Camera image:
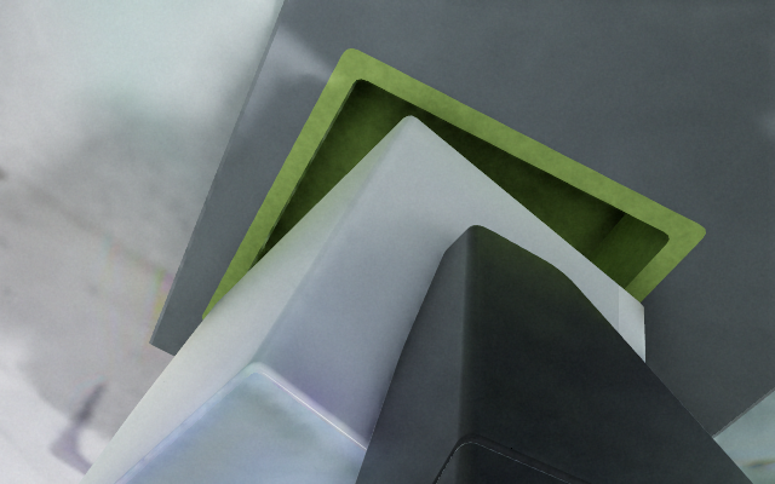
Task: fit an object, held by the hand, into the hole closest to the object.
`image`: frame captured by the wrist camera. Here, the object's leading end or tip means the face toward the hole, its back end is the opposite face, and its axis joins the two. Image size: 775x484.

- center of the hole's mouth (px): (420, 281)
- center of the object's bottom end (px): (413, 306)
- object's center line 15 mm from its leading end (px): (380, 388)
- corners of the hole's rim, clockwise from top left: (347, 59), (672, 238), (476, 446), (224, 316)
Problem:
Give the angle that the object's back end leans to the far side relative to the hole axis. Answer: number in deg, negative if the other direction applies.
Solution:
-6
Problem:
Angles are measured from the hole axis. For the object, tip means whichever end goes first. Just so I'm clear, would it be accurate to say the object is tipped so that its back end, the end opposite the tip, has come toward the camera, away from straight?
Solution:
Yes
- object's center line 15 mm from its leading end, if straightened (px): (382, 401)
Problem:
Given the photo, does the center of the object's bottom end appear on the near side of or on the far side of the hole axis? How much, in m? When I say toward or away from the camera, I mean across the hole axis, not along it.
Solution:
0.000 m
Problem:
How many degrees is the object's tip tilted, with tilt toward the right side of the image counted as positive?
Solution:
2°
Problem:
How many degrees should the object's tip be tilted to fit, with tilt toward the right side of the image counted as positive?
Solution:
-2°
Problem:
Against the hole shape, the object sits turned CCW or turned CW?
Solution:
CW
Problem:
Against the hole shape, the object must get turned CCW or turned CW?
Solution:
CCW
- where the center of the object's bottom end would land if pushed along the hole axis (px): (421, 281)
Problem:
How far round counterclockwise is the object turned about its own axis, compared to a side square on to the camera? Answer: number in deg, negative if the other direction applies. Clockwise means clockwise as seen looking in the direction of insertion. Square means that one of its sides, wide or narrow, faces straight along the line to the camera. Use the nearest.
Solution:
-22
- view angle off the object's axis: 36 degrees
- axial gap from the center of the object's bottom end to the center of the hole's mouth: 0.005 m
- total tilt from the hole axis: 7 degrees
